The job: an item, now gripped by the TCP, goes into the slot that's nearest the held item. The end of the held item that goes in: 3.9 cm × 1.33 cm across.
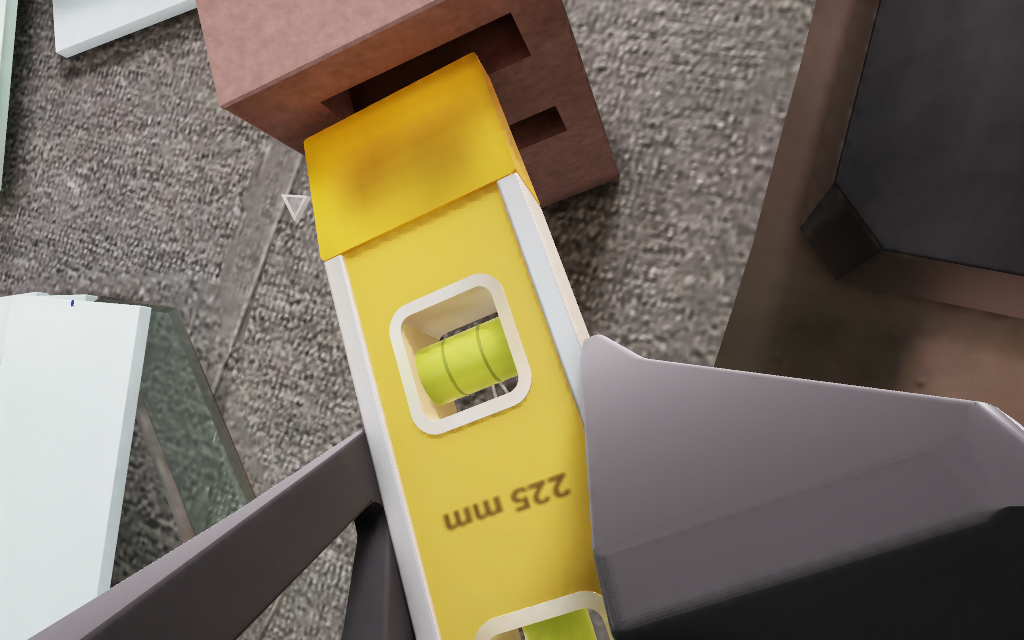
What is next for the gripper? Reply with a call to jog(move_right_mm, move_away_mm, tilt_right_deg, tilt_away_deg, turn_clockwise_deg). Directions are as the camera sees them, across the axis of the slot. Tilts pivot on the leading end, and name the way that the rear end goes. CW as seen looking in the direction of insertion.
jog(8.0, -0.1, -1, 8, -1)

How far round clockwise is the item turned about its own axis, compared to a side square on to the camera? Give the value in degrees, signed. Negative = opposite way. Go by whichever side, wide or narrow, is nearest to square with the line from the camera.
-17

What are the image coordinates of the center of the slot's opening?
(427, 78)

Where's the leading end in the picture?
(395, 107)

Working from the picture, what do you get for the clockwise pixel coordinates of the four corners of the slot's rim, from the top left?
(319, 102), (510, 12), (531, 55), (359, 132)

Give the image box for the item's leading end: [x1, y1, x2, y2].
[302, 49, 488, 157]

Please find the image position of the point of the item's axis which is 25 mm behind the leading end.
(428, 211)

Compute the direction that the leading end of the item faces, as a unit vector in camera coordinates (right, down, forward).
[-0.31, -0.90, 0.31]

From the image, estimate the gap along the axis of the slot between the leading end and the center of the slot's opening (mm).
4.2

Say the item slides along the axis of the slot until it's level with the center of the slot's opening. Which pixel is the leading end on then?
(390, 88)
